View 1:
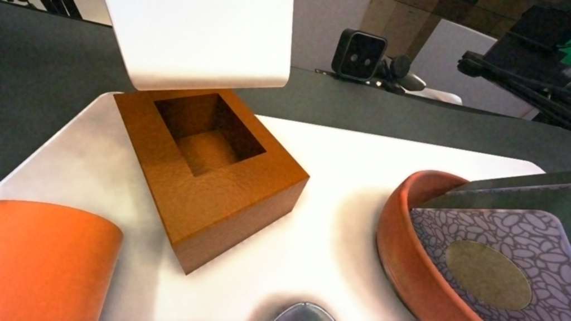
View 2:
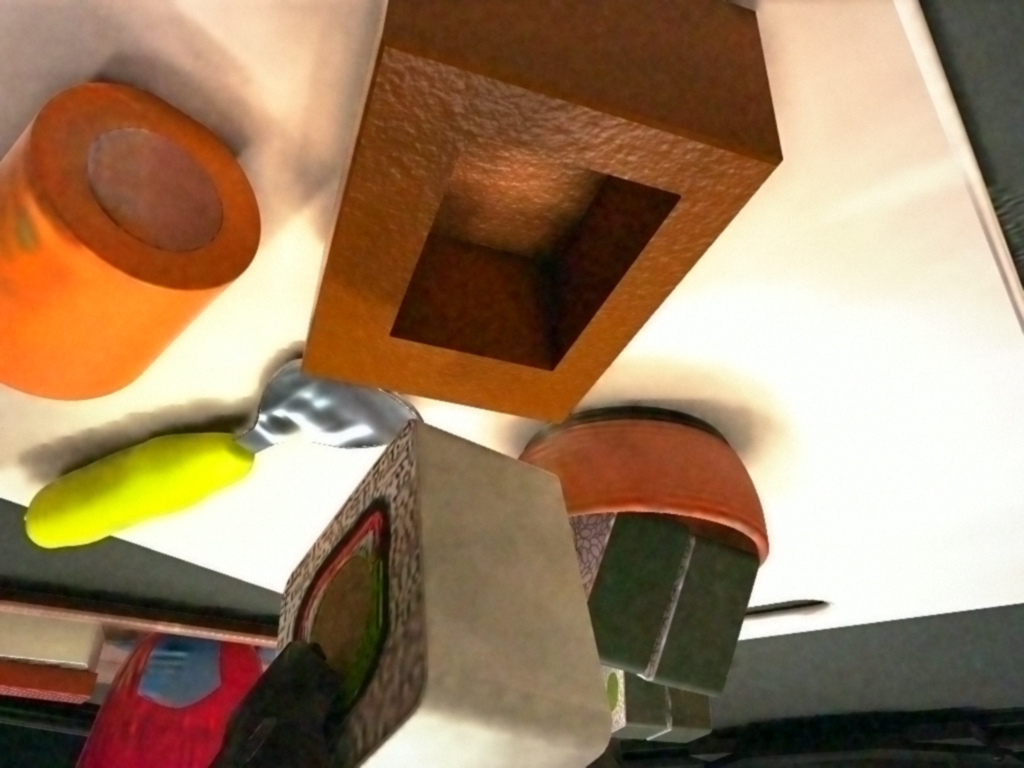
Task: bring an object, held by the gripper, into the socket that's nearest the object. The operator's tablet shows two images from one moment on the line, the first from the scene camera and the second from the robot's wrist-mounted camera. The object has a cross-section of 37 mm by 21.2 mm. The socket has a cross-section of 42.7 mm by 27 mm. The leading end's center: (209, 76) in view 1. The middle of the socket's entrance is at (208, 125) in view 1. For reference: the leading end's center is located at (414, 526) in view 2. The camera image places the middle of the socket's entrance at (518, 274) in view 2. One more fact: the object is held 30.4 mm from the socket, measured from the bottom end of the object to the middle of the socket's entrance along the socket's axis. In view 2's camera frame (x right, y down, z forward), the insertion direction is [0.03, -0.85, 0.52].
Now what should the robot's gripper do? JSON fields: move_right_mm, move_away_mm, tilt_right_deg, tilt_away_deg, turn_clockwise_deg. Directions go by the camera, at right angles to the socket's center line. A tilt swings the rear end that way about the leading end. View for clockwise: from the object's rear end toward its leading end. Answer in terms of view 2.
{"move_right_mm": 11.5, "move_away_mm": -17.3, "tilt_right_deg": -7, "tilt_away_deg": 19, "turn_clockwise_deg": -16}
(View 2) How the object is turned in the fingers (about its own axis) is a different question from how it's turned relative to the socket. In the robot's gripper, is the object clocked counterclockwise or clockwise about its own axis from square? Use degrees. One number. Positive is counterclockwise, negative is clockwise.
-1.3
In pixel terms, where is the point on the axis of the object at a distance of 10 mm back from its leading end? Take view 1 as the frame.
(201, 19)
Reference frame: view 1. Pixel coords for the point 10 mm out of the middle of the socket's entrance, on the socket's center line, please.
(207, 103)
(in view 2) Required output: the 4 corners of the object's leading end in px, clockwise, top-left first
(413, 409), (555, 467), (416, 618), (284, 581)
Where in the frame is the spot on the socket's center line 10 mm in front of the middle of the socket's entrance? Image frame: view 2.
(515, 334)
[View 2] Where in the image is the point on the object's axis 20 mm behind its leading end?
(420, 658)
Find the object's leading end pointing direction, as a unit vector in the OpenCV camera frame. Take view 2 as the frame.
[-0.12, -0.64, 0.76]
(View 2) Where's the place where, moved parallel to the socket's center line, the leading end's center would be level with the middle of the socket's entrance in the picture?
(433, 339)
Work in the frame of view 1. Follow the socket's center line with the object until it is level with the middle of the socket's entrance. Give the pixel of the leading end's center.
(213, 166)
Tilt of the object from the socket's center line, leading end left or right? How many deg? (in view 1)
5.3° right
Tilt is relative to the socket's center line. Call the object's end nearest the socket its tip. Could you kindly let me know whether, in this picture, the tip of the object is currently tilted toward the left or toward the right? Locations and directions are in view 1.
The tip is tilted toward the right.
